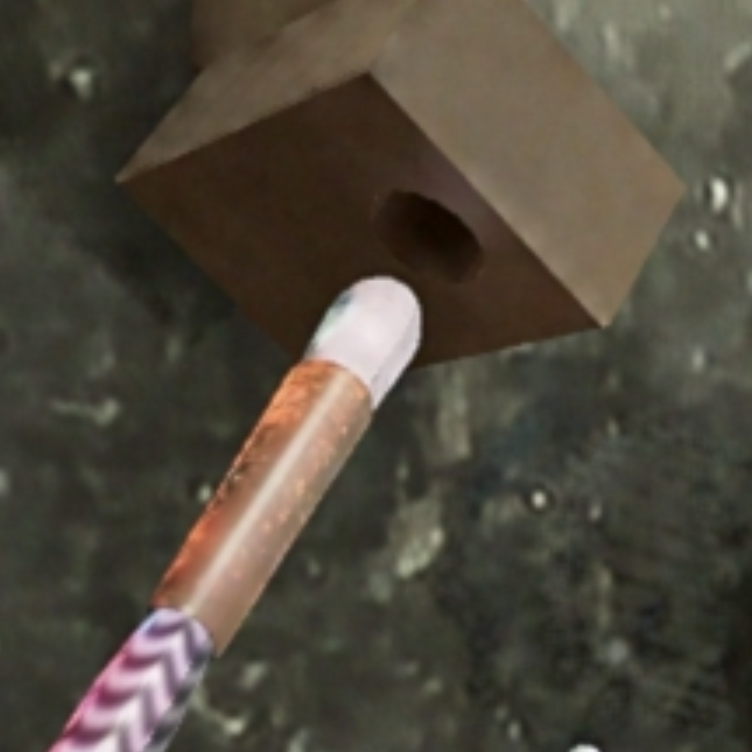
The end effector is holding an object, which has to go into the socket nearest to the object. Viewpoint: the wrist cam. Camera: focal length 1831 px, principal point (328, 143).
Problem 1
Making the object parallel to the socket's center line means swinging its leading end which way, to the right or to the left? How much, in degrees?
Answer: 1 degree right
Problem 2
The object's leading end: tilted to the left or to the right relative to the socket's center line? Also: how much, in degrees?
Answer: 1 degree left
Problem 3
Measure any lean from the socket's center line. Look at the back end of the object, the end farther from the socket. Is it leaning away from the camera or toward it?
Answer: Toward it
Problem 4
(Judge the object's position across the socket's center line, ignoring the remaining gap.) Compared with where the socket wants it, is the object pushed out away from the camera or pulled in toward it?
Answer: Pushed out
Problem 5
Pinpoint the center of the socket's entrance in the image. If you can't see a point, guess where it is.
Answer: (426, 237)
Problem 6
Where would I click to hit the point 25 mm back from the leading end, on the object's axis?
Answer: (291, 459)
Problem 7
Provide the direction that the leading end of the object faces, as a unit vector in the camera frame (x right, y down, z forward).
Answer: [0.42, -0.58, 0.70]
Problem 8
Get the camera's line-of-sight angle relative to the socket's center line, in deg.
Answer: 57
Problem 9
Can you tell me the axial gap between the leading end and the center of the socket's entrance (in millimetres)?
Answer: 4.8
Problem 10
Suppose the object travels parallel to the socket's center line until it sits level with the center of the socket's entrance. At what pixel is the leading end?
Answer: (418, 258)
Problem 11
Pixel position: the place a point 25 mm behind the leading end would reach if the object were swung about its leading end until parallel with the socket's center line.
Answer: (274, 477)
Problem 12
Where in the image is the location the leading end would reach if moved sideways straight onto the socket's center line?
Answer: (404, 270)
